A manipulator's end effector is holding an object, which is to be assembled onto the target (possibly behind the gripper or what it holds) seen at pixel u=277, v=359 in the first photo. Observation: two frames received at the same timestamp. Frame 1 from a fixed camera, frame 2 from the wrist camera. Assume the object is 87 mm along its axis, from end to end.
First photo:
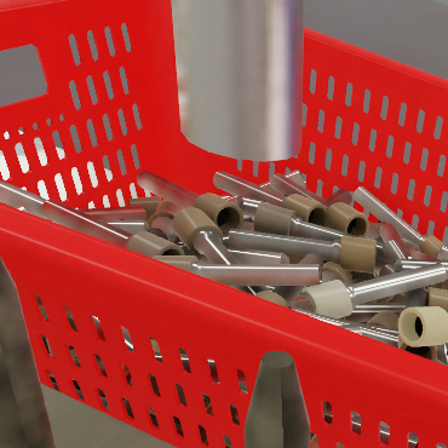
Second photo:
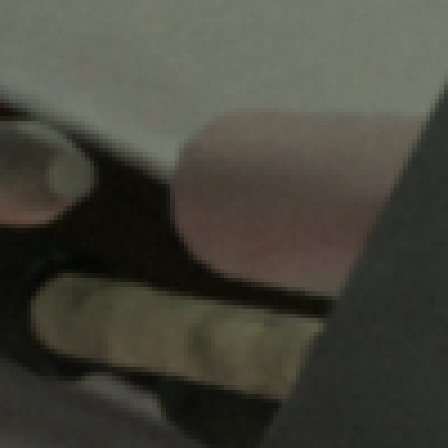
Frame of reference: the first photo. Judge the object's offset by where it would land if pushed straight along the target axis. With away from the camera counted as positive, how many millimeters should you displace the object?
-1.7 mm
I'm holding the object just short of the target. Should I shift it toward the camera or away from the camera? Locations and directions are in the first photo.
I should shift it toward the camera.
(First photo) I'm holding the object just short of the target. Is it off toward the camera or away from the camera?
It's off away from the camera.
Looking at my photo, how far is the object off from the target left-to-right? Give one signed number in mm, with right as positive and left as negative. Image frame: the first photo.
-3.3 mm
